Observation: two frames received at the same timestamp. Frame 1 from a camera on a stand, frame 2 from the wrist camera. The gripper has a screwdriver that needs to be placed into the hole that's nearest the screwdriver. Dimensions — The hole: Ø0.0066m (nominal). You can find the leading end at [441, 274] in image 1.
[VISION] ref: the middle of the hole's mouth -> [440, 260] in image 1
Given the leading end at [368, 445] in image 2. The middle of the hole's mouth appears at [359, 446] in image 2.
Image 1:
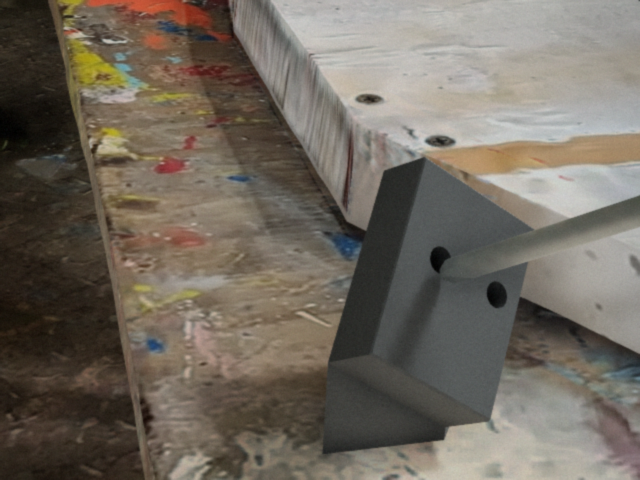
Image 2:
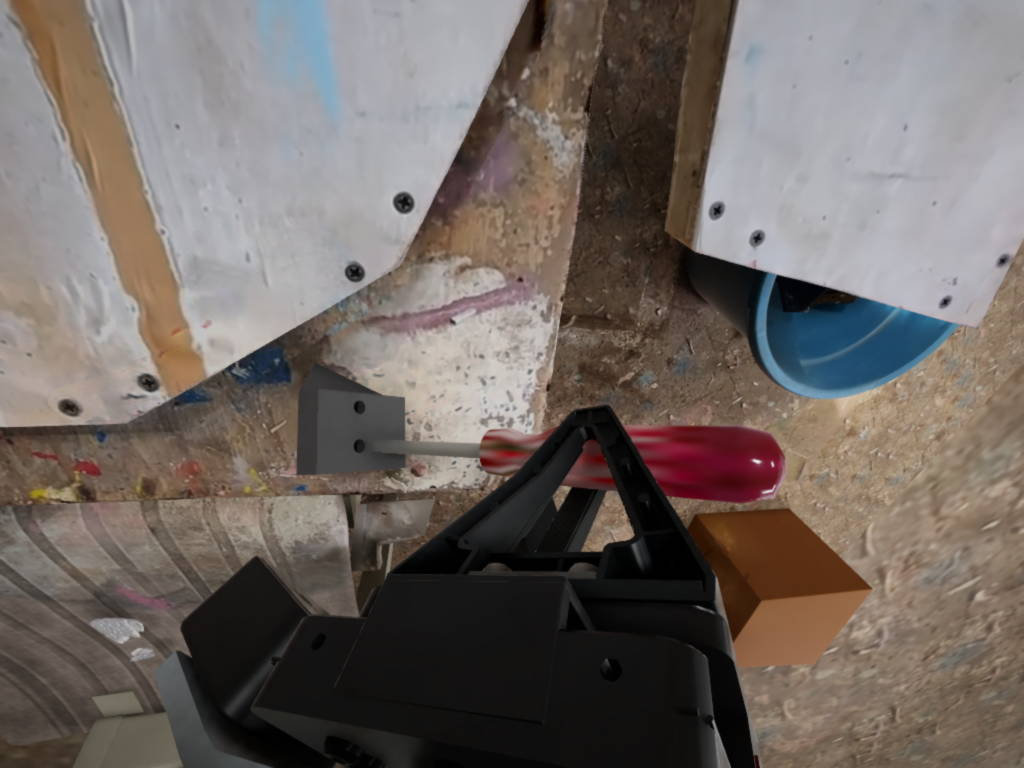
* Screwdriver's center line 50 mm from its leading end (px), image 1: [589, 227]
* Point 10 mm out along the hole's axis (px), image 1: [469, 252]
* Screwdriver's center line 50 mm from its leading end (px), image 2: [446, 449]
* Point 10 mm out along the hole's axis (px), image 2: [373, 445]
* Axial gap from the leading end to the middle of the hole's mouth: 1.5 mm
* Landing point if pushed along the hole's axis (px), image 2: [366, 445]
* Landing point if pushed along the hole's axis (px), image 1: [437, 275]

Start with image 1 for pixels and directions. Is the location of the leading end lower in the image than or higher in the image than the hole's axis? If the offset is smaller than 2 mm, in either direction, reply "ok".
Lower

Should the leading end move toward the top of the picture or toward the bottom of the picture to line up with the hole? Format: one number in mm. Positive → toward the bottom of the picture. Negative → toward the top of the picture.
-3.2

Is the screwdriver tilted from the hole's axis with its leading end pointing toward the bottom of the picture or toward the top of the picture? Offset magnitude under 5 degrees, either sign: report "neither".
neither

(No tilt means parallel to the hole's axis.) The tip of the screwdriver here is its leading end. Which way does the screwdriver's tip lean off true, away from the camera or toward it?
Away

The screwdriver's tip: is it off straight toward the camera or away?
Away, by 4°.

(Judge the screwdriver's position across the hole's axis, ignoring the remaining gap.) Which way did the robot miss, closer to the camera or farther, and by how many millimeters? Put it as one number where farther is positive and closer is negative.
-2.2 mm

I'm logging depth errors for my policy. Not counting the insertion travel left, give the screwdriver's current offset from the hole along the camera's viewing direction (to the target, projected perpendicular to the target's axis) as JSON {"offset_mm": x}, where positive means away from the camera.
{"offset_mm": -2.2}
